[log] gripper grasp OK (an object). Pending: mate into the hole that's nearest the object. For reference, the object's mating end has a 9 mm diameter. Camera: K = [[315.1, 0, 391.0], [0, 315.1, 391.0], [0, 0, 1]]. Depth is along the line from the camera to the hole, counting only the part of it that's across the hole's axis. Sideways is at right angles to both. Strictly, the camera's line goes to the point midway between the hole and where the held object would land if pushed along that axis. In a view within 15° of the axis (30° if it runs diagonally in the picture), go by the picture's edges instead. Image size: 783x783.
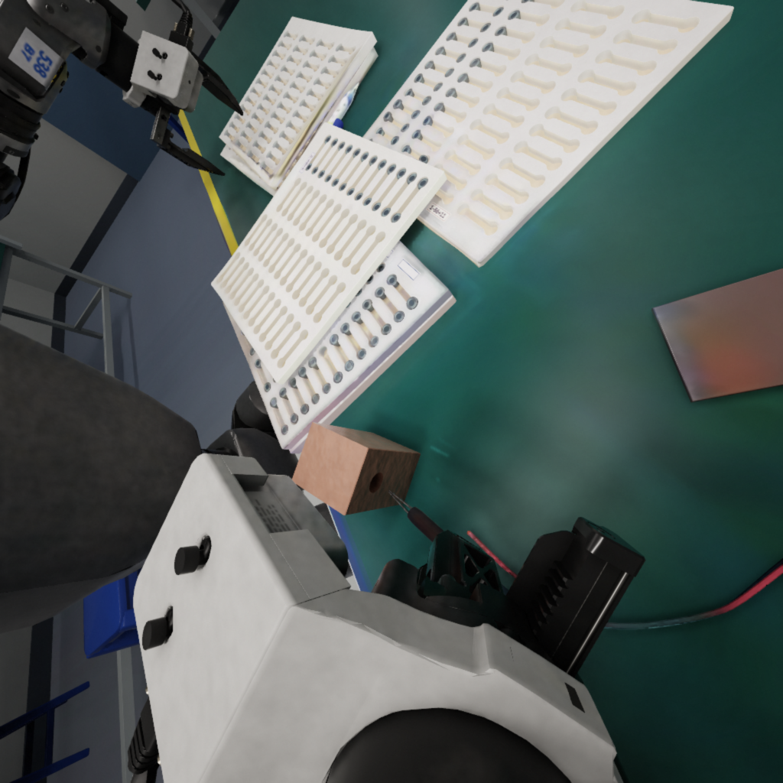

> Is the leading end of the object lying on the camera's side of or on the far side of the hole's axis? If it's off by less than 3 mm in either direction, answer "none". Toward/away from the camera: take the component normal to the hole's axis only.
none
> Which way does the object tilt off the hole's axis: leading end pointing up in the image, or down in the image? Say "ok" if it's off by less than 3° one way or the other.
up
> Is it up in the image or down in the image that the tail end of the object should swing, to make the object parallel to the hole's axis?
up
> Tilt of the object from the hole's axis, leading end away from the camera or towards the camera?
away
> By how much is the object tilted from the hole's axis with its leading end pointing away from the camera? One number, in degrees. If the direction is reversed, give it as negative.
11
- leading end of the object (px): x=389, y=491
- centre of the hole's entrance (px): x=376, y=482
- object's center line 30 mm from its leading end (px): x=420, y=520
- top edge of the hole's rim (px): x=381, y=472
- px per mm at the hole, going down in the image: 1.6
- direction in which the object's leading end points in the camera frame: [-0.61, -0.33, 0.72]
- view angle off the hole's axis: 61°
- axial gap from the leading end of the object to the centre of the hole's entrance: 10 mm
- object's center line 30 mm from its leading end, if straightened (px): x=429, y=512
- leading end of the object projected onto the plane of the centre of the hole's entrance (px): x=376, y=484
